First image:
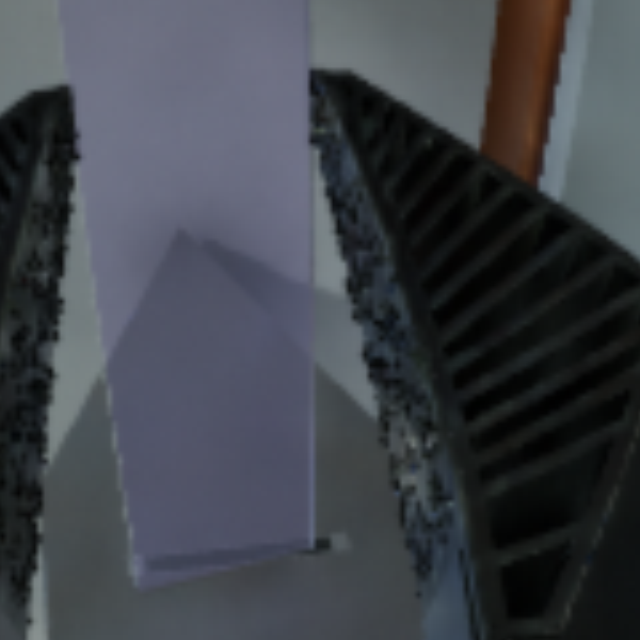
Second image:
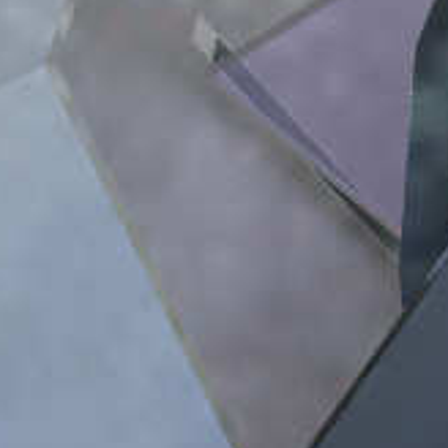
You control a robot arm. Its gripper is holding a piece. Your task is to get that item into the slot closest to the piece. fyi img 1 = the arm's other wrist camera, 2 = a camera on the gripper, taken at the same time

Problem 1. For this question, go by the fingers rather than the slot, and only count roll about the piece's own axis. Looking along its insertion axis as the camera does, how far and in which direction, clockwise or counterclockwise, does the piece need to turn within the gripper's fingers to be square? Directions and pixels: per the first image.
It needs to turn 14° clockwise in the fingers.
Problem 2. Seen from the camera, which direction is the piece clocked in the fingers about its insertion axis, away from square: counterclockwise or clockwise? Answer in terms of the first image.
counterclockwise
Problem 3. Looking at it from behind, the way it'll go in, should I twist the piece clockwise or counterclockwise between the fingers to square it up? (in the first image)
clockwise
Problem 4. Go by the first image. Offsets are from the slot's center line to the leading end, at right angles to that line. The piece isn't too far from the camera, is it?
No, it isn't.
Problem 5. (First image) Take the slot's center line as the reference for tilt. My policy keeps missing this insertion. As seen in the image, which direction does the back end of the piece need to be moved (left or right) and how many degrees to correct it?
Right, 3 degrees
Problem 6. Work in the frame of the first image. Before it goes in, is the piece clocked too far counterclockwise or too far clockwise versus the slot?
counterclockwise
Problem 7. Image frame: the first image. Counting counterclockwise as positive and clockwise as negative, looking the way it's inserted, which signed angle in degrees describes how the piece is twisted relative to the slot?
9°
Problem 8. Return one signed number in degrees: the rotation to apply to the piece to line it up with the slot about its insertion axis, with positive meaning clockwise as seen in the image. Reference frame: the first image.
9
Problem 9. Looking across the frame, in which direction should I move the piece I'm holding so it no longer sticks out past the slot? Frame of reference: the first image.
To the right.
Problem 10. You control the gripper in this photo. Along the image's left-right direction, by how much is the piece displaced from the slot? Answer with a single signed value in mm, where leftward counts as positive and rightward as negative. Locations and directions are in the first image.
+1.8 mm
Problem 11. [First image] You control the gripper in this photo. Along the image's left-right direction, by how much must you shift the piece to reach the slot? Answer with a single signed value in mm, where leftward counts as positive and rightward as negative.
-1.8 mm
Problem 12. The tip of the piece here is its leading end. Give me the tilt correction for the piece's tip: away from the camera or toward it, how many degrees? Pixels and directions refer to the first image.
Away from the camera, 5°
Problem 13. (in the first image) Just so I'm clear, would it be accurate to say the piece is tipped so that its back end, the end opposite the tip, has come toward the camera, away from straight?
No
